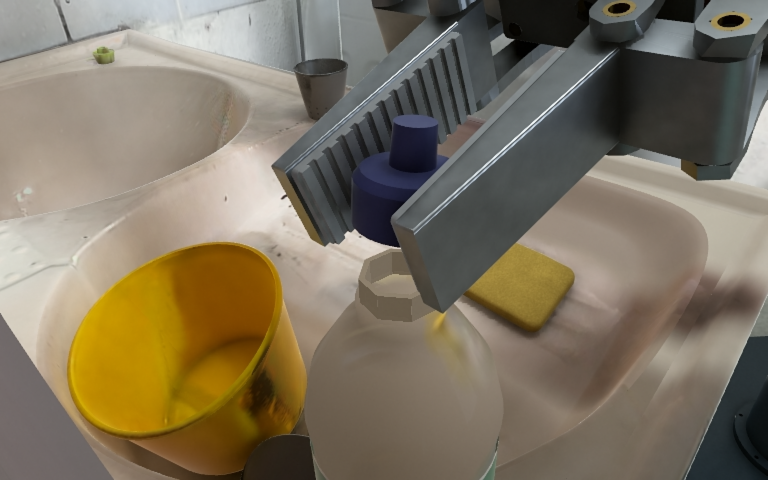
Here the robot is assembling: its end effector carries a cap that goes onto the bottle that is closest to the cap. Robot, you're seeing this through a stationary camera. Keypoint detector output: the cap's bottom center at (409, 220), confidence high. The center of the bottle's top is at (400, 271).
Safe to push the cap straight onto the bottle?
No. Tilt the cap's back end 4° to the left and 6° nearer to the camera, pivoting on its bottom. Shift the cap 2.2 mm to the left and 1.5 mm further from the camera. Then slide it straight on.
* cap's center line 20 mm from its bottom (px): (415, 130)
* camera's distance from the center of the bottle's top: 13.6 cm
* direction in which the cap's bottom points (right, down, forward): [-0.04, 0.88, 0.47]
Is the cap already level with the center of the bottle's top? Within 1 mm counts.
no
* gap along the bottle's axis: 14.9 mm
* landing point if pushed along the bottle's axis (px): (409, 275)
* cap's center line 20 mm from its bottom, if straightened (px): (407, 134)
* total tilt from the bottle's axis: 7°
